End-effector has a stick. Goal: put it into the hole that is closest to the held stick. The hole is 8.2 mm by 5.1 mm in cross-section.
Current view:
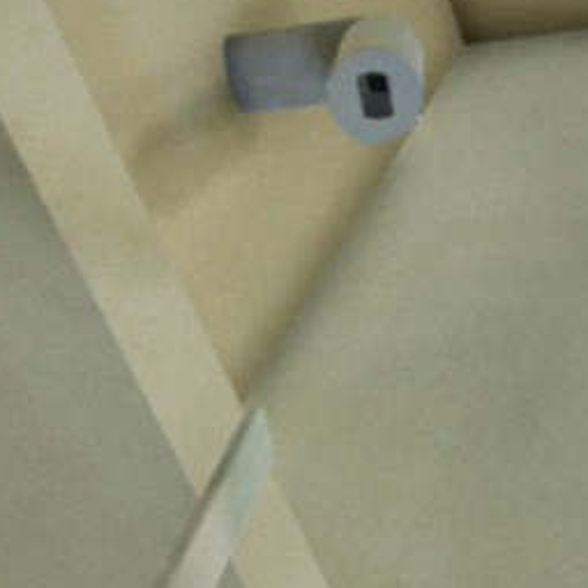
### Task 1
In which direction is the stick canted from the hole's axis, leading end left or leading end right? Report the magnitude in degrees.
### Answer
right, 5°

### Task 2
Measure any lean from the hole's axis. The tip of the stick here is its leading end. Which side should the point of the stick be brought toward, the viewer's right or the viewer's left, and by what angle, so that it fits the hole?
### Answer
The viewer's left, 5°

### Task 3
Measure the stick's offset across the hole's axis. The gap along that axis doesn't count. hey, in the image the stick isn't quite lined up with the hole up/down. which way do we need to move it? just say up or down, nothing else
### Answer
down

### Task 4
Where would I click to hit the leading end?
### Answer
[261, 431]

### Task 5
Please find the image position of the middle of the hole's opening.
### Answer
[374, 95]

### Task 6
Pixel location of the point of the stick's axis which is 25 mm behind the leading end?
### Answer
[192, 550]

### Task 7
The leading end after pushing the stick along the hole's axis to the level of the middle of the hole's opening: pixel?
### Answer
[348, 77]

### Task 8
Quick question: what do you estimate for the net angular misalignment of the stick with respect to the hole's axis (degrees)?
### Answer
6°
